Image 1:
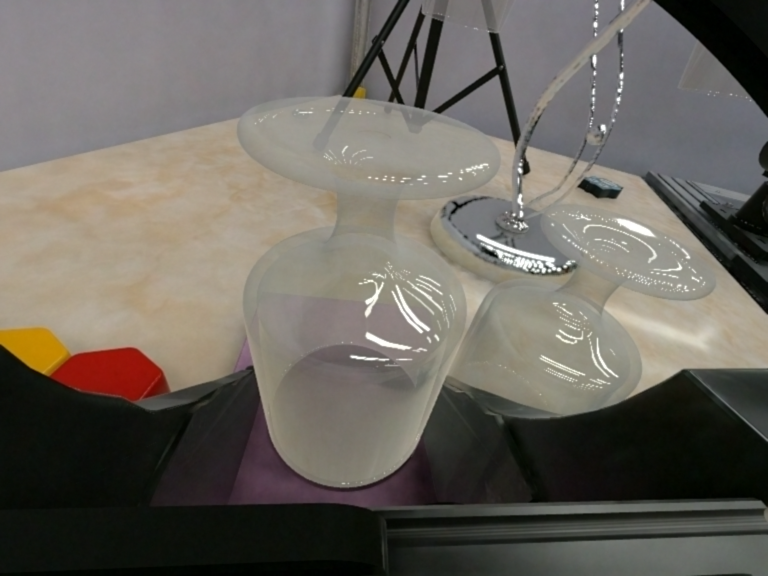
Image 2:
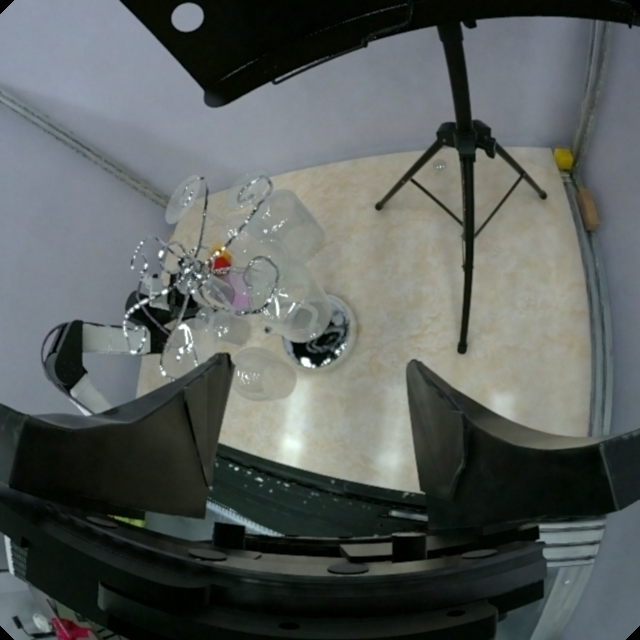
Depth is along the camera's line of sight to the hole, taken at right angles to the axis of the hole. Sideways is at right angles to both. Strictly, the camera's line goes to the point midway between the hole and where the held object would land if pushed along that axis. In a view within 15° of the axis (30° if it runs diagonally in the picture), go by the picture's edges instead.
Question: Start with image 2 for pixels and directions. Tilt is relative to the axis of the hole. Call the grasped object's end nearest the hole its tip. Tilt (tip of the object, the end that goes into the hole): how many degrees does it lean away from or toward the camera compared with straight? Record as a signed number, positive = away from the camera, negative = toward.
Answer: -2.6°

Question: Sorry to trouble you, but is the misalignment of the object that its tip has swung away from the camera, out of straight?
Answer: No

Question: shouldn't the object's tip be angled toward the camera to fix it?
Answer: no

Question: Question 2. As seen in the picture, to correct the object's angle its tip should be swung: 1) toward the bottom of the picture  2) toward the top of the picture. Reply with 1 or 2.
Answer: 2

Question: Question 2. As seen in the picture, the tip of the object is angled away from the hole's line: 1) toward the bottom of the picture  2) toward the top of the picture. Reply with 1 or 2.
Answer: 1
